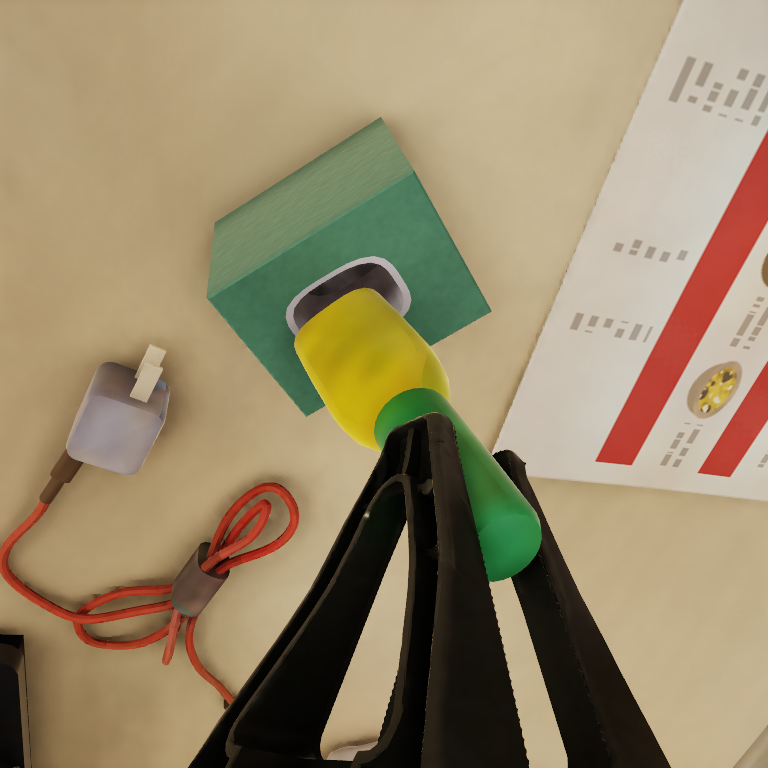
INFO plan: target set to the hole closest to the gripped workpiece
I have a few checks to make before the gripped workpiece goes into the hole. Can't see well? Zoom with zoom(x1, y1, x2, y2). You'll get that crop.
zoom(180, 230, 490, 540)
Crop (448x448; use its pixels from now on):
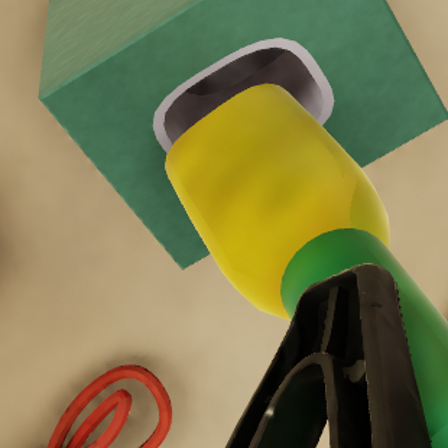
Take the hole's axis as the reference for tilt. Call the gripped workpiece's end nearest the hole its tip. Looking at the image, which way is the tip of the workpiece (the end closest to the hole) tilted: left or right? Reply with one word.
left
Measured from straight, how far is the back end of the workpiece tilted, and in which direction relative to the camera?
4°, toward the camera
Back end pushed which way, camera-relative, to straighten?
Away from the camera.
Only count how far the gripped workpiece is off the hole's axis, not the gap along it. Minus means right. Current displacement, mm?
3.0 mm
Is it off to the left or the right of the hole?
left
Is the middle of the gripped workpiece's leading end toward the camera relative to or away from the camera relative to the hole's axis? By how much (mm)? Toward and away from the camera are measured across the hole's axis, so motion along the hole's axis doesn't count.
Away, 2.0 mm
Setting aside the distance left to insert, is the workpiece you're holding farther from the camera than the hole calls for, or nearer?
Farther
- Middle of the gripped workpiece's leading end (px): [235, 145]
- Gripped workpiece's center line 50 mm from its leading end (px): [325, 265]
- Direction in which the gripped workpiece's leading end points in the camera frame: [-0.33, -0.44, 0.84]
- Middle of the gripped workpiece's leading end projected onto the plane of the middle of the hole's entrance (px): [231, 125]
